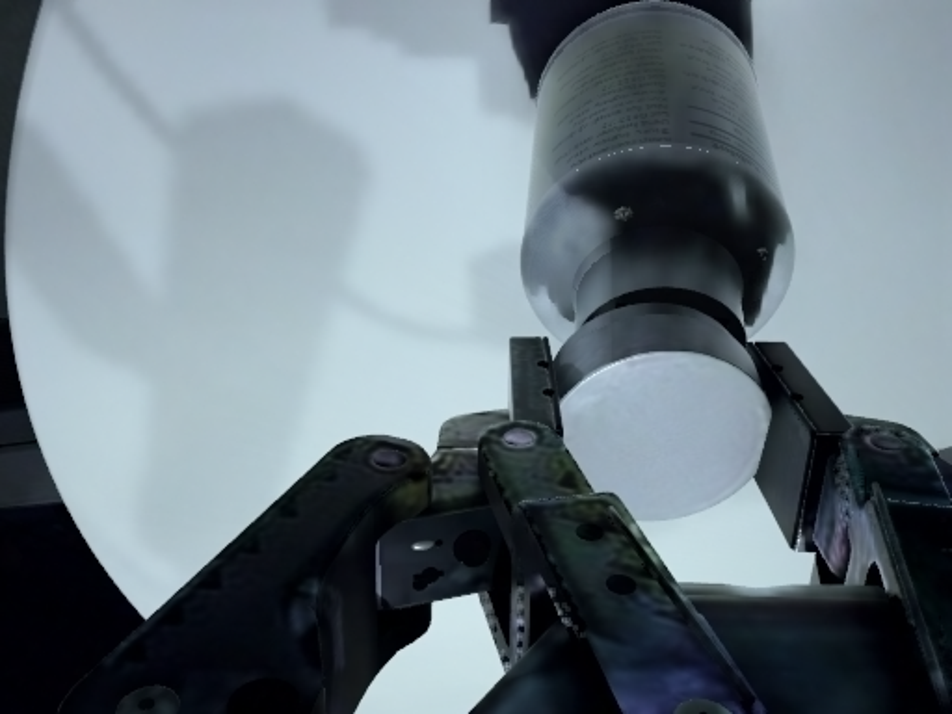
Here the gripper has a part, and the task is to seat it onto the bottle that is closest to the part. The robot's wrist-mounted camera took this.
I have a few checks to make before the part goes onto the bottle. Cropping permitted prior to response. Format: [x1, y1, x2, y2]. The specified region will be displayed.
[530, 170, 850, 490]
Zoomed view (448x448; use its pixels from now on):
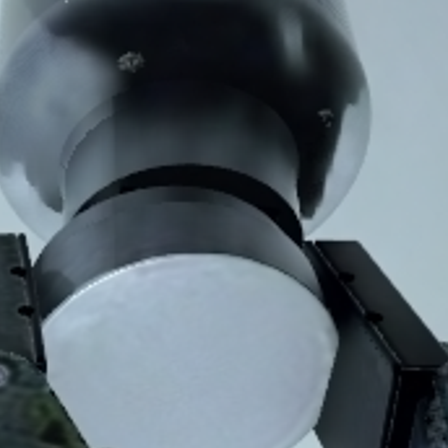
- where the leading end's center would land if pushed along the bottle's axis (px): (159, 268)
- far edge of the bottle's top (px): (184, 332)
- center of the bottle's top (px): (181, 253)
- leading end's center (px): (160, 300)
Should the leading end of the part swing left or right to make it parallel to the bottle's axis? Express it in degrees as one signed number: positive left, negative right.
-6
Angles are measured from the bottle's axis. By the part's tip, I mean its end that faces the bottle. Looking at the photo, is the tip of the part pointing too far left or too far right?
It's pointing too far left.
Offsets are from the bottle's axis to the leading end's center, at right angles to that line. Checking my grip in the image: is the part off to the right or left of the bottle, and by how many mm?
Left, 3.0 mm
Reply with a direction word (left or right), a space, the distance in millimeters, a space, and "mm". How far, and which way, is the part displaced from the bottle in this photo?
left 3.0 mm
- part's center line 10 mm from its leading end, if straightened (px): (163, 356)
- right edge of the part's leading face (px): (299, 284)
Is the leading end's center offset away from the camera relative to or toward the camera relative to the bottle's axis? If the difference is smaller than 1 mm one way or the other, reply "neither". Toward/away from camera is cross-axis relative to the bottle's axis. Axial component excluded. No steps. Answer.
away
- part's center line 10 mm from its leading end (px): (171, 347)
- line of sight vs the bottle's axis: 45 deg
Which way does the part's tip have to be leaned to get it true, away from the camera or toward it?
Toward
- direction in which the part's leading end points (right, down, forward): [0.01, -0.59, 0.81]
